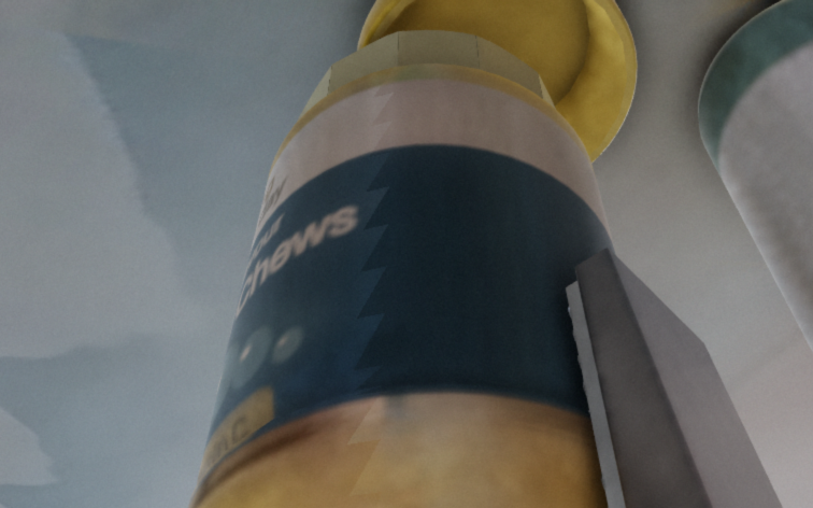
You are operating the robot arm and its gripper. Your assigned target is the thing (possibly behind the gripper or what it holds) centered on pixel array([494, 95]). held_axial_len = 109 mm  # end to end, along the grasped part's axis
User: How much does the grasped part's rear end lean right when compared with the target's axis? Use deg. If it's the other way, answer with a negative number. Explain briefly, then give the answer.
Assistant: Leading end at [429, 148]
50 mm back along its center line: [432, 322]
If it were straight, that would be at [449, 324]
The difference has a component of 15.5 px left
At about 6.14 px/mm, that's 15.5 / 6.14 = 2.5 mm
Its rear end leans asin(2.5 / 50) = 3° that way, so its leading end points right
Answer: -3
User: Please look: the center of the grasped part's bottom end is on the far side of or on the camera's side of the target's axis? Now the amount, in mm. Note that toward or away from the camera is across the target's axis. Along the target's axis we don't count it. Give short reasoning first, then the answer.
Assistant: Leading end at [429, 148], target at [494, 95]
Gap along the axis ≈ 12.8 mm
Pushed straight in, it lands at [425, 114]
Its miss has a component of 5.5 px away from the camera
Scale that way ≈ 3.98 px/mm
Offset = 5.5 / 3.98 = 1.4 mm
Answer: far side, 1.4 mm
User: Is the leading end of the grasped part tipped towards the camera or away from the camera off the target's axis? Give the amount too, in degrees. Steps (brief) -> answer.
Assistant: Leading end at [429, 148]
50 mm back along its center line: [432, 322]
If it were straight, that would be at [449, 324]
The difference has a component of 4.5 px towards the camera
At about 4.27 px/mm, that's 4.5 / 4.27 = 1.1 mm
Its rear end leans asin(1.1 / 50) = 1° that way, so its leading end points away from the camera
Answer: away, 1°
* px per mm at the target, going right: 4.7
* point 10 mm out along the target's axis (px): [500, 121]
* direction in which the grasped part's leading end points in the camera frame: [0.01, -0.66, 0.75]
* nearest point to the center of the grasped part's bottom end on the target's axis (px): [502, 129]
